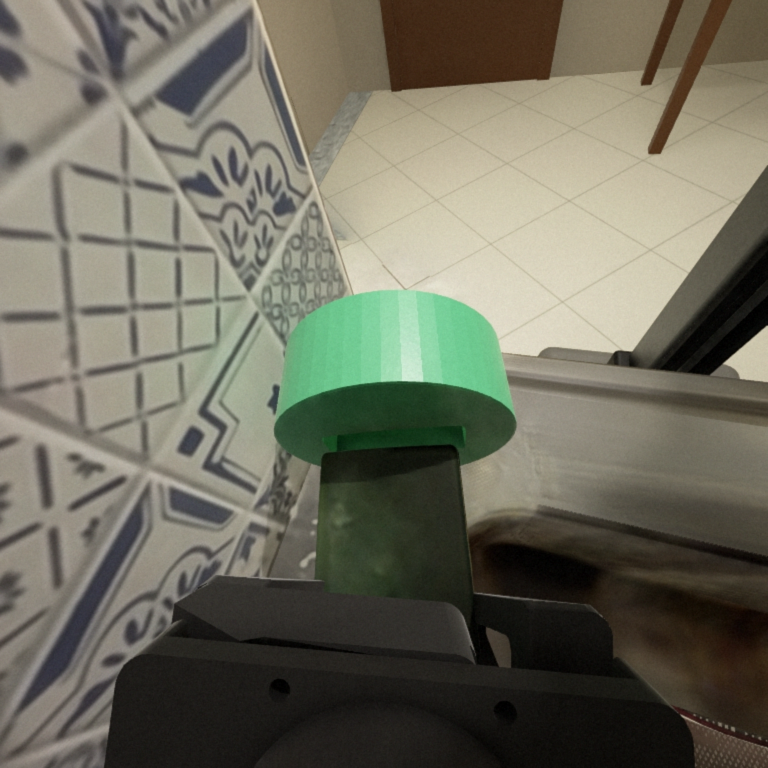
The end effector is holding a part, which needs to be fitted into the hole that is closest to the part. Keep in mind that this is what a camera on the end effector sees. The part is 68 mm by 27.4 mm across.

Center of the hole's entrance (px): (394, 441)
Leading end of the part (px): (390, 452)
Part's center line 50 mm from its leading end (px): (393, 561)
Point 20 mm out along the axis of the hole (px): (395, 479)
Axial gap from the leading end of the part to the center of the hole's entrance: 6.4 mm
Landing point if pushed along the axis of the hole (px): (389, 440)
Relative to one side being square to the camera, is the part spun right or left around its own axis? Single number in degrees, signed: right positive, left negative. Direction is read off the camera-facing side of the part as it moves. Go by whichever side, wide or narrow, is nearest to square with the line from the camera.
-8
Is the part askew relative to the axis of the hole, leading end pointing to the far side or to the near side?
Near side
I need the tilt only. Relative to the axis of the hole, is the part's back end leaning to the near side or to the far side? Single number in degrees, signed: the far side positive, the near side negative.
4
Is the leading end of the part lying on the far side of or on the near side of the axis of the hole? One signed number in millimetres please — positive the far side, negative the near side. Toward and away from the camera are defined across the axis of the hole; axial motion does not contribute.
-2.1
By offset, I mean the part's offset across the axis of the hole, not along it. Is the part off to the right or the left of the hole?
It's off to the left.
